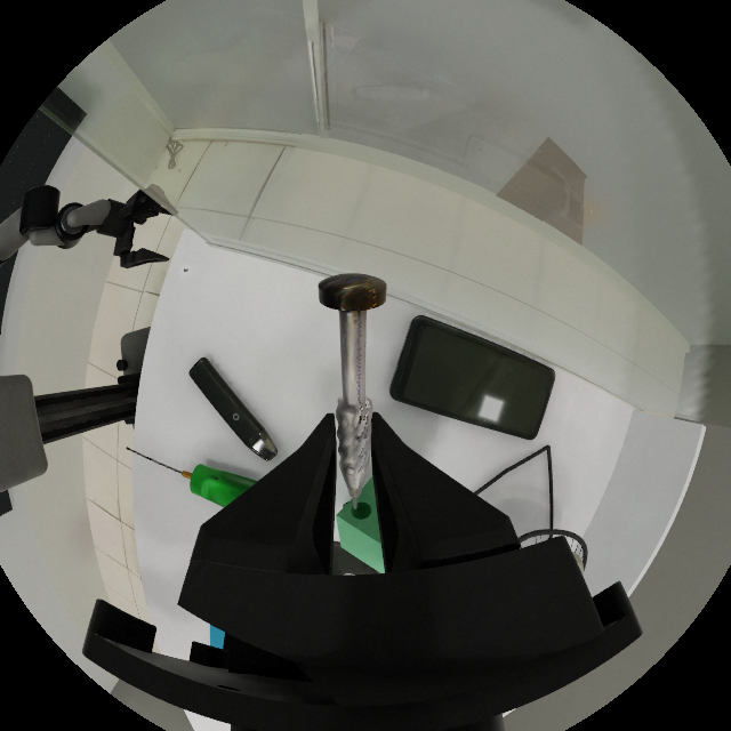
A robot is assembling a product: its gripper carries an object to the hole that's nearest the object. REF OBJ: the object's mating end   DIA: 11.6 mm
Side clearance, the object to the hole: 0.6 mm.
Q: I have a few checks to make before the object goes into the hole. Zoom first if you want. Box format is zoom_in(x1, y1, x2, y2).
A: zoom_in(310, 430, 430, 550)
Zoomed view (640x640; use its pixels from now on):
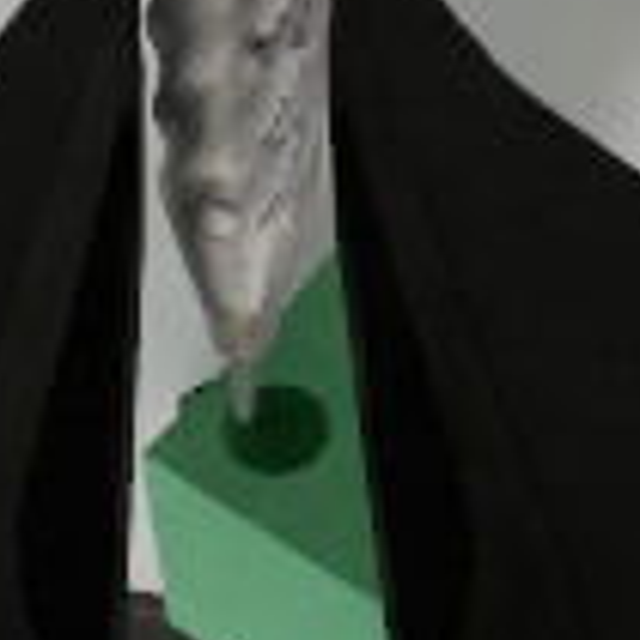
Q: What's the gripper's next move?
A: Swing the object's tail end 4° farther from the camera, pivoting on its leading end. Shift the object 3 mm right and 5 mm farther from the camera. Then slide it straight in.
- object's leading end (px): x=244, y=412
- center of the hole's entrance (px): x=275, y=428
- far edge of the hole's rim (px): x=274, y=383
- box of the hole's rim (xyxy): [220, 383, 331, 475]
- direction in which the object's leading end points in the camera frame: [-0.02, 0.82, 0.58]
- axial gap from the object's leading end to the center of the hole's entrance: 12 mm
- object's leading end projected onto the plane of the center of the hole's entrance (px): x=246, y=463
